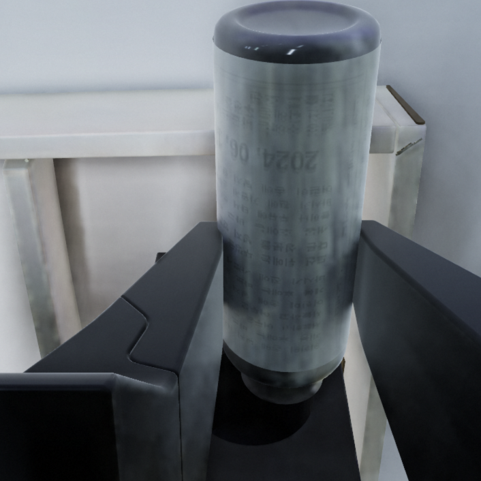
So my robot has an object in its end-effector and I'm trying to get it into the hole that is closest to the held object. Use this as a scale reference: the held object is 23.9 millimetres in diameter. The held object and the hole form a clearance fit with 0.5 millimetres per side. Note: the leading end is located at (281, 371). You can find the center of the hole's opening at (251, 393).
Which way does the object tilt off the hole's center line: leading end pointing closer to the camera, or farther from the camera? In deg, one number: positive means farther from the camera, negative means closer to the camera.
1
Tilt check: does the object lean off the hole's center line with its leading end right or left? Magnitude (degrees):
left, 1 degree
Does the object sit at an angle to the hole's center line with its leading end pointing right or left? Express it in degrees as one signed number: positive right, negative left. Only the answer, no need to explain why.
-1
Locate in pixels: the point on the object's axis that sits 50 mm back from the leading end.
(291, 143)
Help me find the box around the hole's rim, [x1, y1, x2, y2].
[189, 349, 313, 445]
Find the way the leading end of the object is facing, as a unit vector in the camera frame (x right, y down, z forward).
[0.04, 0.87, 0.49]
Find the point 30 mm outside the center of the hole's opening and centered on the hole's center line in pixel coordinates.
(249, 273)
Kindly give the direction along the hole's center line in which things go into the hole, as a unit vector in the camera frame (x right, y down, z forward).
[0.05, 0.88, 0.46]
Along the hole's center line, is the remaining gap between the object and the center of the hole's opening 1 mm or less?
no
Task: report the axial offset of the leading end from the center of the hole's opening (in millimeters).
6.8 mm
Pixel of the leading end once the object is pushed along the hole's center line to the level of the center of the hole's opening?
(281, 396)
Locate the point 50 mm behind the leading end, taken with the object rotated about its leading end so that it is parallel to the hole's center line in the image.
(284, 139)
